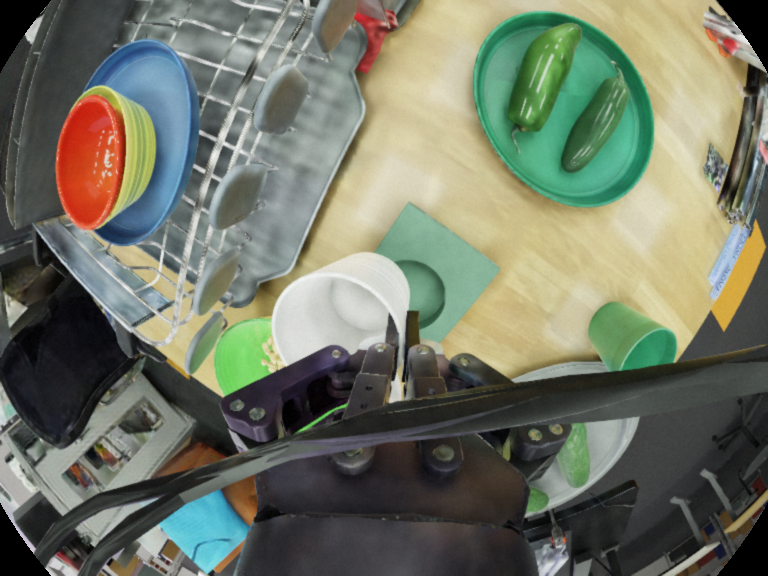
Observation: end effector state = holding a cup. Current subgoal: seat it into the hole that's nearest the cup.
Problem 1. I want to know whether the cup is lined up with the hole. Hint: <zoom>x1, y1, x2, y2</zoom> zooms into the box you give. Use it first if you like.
<zoom>300, 170, 520, 390</zoom>
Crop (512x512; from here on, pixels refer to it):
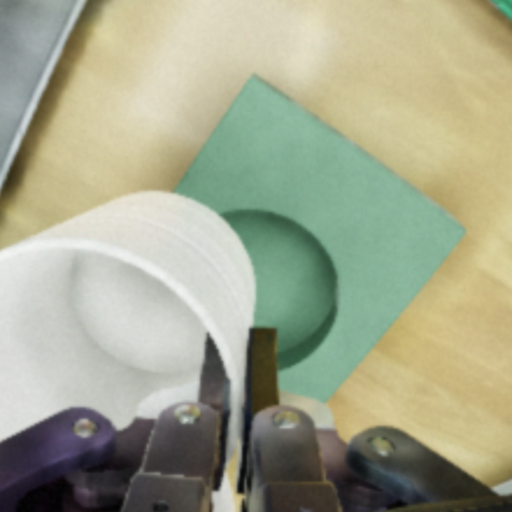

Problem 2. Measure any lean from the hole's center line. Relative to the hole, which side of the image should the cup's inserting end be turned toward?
Left

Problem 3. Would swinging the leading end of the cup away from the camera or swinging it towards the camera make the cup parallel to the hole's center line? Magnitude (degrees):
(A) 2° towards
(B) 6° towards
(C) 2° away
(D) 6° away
A

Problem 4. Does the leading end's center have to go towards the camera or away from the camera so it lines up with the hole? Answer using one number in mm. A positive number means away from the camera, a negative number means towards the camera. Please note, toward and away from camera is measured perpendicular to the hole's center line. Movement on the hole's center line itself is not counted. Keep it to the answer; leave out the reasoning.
7.0

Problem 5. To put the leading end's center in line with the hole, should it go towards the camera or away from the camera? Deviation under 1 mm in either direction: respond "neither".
away

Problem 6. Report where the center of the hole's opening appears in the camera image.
[250, 295]

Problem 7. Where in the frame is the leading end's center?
[158, 286]

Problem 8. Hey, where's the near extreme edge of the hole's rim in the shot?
[278, 213]

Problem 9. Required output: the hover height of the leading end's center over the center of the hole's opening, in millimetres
35.9 mm

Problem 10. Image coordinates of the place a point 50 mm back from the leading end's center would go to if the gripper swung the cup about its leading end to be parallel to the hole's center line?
[124, 353]
